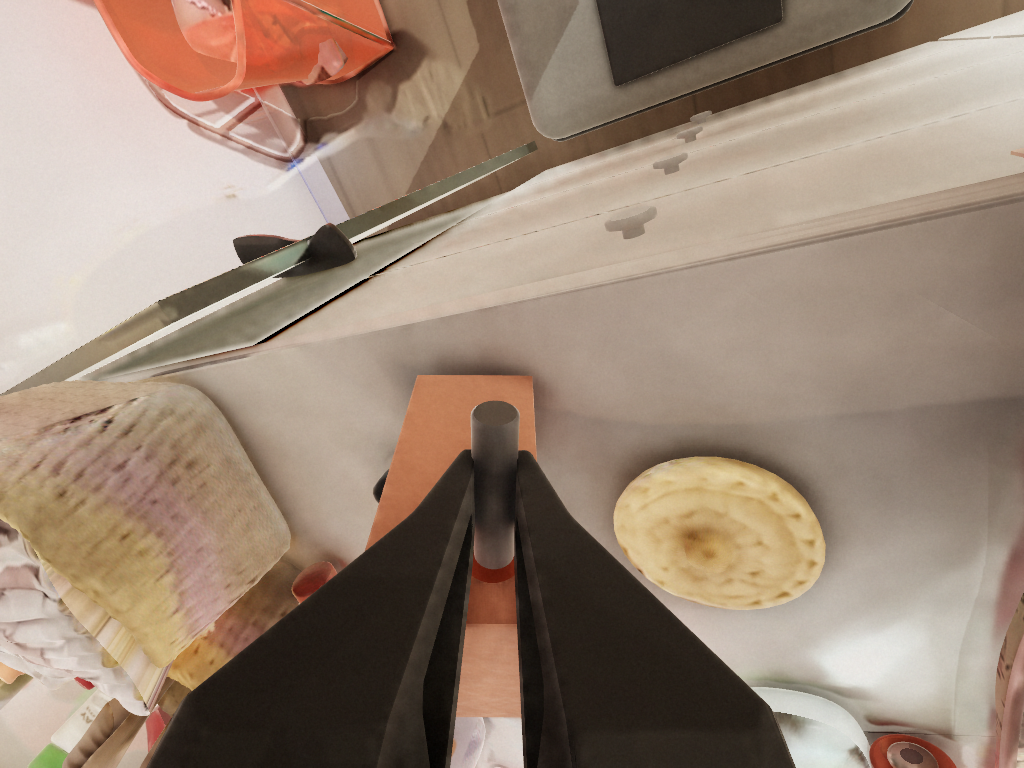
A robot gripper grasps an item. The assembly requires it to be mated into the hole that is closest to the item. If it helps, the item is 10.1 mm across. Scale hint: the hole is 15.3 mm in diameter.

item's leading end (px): (494, 556)
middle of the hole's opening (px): (493, 557)
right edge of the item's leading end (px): (514, 555)
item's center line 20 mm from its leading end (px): (494, 498)
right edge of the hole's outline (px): (522, 555)
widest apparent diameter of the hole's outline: 59 px
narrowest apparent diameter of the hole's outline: 49 px
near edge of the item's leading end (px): (494, 573)
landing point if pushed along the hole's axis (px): (494, 565)
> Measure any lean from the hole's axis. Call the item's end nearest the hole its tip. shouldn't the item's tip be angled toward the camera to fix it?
no
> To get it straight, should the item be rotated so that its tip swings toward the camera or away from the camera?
Away from the camera
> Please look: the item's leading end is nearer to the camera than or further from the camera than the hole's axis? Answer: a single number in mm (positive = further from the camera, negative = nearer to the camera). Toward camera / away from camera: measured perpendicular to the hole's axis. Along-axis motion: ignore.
-2.4
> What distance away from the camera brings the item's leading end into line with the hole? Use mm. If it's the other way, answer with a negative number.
2.4
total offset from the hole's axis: 2.4 mm
